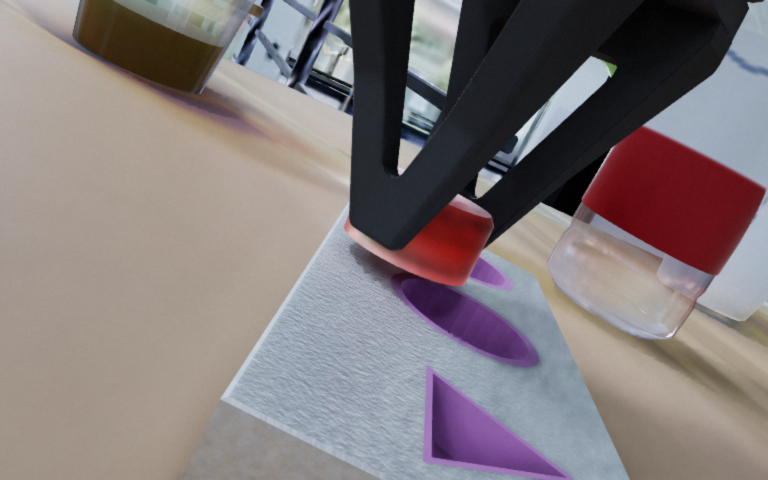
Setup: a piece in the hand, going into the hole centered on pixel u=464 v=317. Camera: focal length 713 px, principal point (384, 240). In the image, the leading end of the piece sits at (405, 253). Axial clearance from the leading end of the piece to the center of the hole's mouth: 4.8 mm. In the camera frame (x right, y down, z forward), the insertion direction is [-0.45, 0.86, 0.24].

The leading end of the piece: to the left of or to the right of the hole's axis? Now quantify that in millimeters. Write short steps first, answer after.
Lower end at (405, 253), hole at (464, 317)
Gap along the axis ≈ 4.8 mm
Pushed straight in, it lands at (396, 269)
Its miss has a component of 83.0 px to the left
Scale that way ≈ 4.2 px/mm
Offset = 83.0 / 4.2 = 19.8 mm
So: left, 19.8 mm
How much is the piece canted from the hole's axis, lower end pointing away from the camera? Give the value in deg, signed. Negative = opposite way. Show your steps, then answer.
If it were straight, the piece would be seen about 76° from end-on
It's seen about 78° from end-on
Its tail end leans 78 - 76 = 2° further from the camera, so its lower end points nearer to the camera
So: -2
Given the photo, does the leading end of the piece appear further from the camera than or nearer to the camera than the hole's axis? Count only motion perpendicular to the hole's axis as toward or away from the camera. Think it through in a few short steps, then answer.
Lower end at (405, 253), hole at (464, 317)
Gap along the axis ≈ 4.8 mm
Pushed straight in, it lands at (396, 269)
Its miss has a component of 7.4 px further from the camera
Scale that way ≈ 1.16 px/mm
Offset = 7.4 / 1.16 = 6.4 mm
So: further
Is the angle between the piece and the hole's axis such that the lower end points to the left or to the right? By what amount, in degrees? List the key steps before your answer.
Lower end at (405, 253)
10 mm back along its center line: (422, 216)
If it were straight, that would be at (424, 217)
The difference has a component of 2.0 px to the left
At about 4.17 px/mm, that's 2.0 / 4.17 = 0.5 mm
Its tail end leans asin(0.5 / 10) = 3° that way, so its lower end points to the right
So: right, 3°
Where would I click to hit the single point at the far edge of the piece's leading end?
(414, 243)
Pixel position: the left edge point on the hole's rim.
(402, 281)
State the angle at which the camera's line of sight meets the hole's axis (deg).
74°
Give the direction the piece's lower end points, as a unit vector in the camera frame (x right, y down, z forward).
[-0.42, 0.88, 0.21]
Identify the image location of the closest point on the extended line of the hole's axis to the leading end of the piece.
(474, 299)
